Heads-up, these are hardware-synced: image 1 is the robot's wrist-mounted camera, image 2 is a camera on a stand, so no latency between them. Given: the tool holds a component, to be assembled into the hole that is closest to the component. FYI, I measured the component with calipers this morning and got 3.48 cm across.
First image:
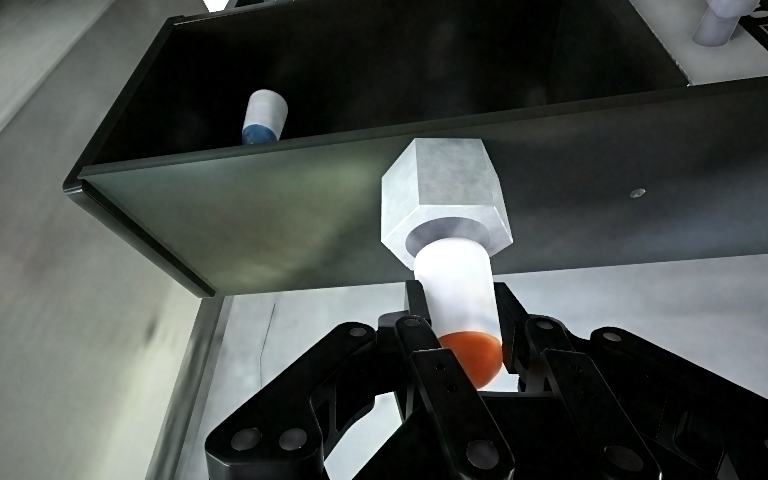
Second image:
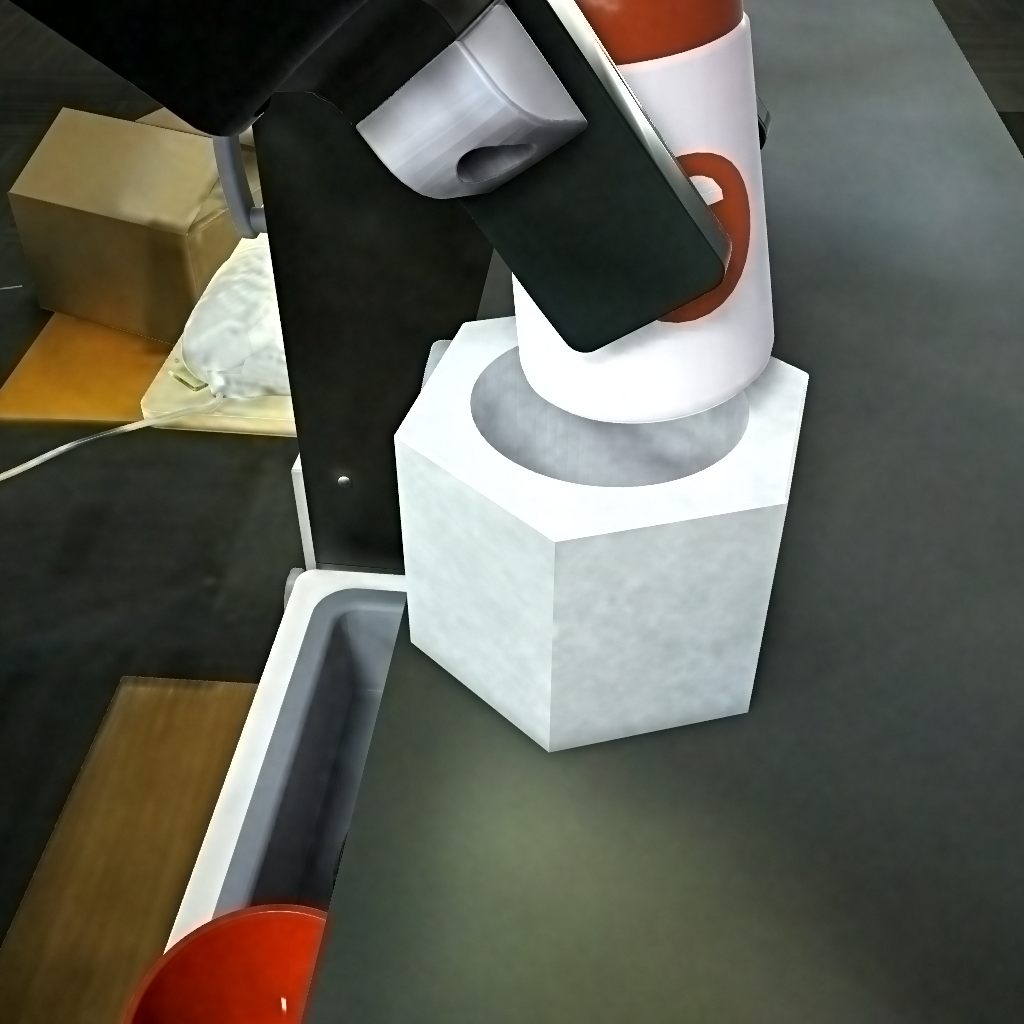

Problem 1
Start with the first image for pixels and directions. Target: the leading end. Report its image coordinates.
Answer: (450, 259)
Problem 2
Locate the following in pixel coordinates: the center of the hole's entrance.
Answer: (447, 242)
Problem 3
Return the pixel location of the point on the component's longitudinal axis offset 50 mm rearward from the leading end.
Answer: (465, 360)
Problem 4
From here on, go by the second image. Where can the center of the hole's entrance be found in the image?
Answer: (608, 401)
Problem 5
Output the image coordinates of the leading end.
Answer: (646, 363)
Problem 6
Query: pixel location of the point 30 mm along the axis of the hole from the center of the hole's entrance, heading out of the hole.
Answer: (620, 205)
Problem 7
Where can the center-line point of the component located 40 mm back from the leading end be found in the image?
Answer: (623, 74)
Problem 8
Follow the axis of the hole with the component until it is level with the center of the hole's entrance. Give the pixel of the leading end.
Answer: (643, 400)
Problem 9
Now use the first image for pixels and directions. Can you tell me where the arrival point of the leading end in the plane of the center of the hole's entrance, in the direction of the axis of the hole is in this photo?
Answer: (448, 248)
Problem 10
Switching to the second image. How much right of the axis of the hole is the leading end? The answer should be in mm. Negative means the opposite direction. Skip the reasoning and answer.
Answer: 4.9
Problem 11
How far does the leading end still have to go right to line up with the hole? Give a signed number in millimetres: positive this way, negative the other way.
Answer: -4.9
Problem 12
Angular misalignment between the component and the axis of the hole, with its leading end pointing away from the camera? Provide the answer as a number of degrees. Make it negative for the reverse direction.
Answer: -1
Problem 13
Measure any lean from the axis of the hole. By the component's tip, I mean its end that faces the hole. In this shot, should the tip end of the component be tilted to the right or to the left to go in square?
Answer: It should be tilted to the left.
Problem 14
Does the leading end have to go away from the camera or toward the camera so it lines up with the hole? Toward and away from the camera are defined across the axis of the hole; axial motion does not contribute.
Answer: toward
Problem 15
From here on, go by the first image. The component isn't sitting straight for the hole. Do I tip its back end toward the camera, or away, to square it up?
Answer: Away
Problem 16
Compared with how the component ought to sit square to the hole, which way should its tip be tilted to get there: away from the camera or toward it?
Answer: Toward it
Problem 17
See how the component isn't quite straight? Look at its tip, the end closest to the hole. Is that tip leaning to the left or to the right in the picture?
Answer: Left
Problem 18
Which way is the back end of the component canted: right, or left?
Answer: It's canted right.
